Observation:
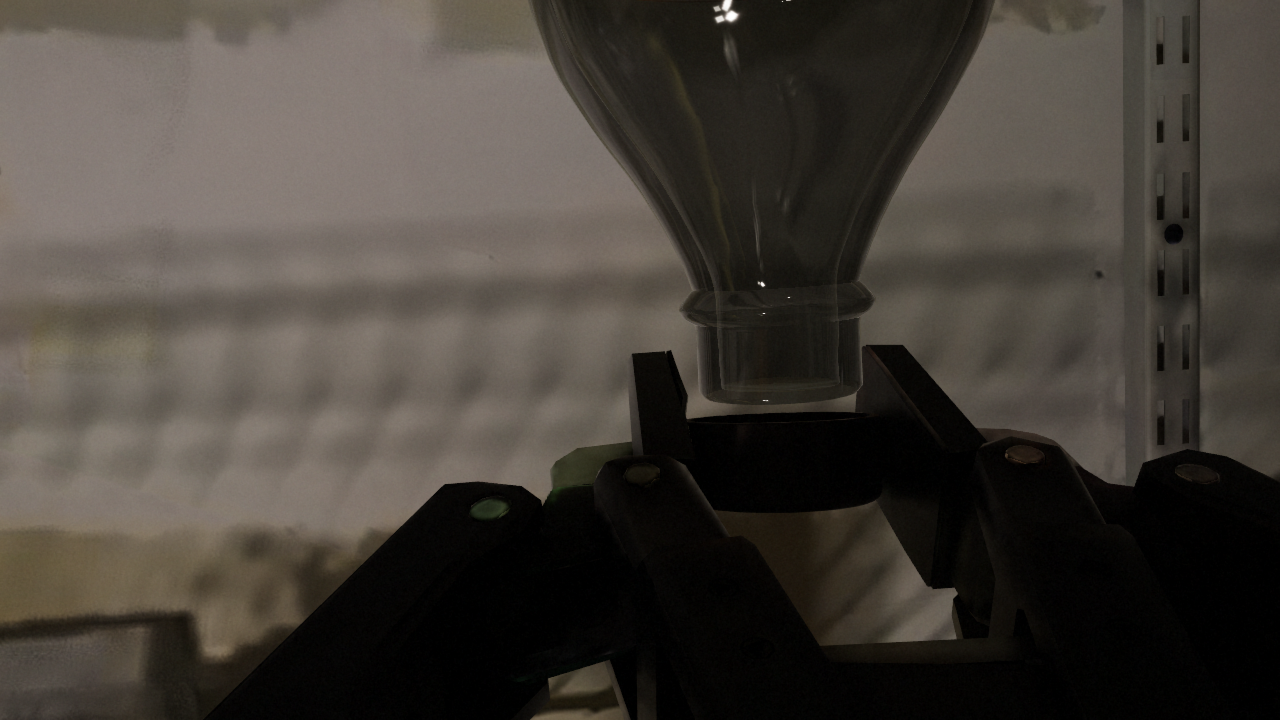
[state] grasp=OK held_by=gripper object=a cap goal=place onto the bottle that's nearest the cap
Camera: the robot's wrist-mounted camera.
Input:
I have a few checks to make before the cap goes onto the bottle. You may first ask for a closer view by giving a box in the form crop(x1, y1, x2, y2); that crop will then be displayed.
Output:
crop(610, 260, 940, 590)
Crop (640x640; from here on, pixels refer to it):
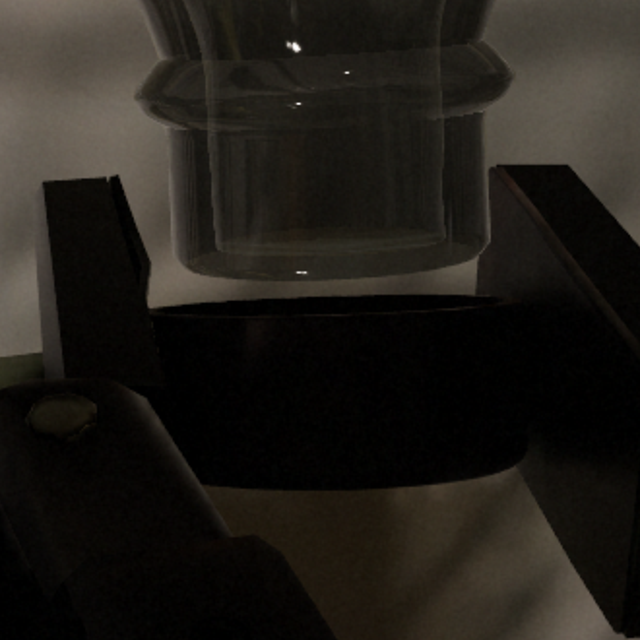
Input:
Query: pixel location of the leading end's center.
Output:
[329, 304]
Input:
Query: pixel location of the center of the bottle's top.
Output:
[328, 260]
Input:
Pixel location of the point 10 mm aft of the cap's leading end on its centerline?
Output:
[333, 431]
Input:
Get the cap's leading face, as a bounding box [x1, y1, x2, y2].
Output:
[138, 294, 523, 317]
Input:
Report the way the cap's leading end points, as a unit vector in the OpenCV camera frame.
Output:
[-0.04, -1.00, 0.01]
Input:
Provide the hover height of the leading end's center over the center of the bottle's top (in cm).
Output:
0.36
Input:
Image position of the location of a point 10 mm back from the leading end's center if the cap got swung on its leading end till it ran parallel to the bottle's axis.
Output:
[333, 429]
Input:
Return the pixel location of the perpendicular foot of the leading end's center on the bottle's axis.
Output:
[330, 306]
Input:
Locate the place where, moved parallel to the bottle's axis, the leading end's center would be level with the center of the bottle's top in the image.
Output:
[327, 259]
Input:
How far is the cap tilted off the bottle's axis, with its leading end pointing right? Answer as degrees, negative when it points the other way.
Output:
0
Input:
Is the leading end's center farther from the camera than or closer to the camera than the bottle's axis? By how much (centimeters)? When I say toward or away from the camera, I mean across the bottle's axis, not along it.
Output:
0.07 cm farther
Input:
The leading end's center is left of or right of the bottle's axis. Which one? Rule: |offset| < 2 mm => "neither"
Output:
neither
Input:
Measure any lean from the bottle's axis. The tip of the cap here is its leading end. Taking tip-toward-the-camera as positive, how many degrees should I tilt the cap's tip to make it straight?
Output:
6 degrees
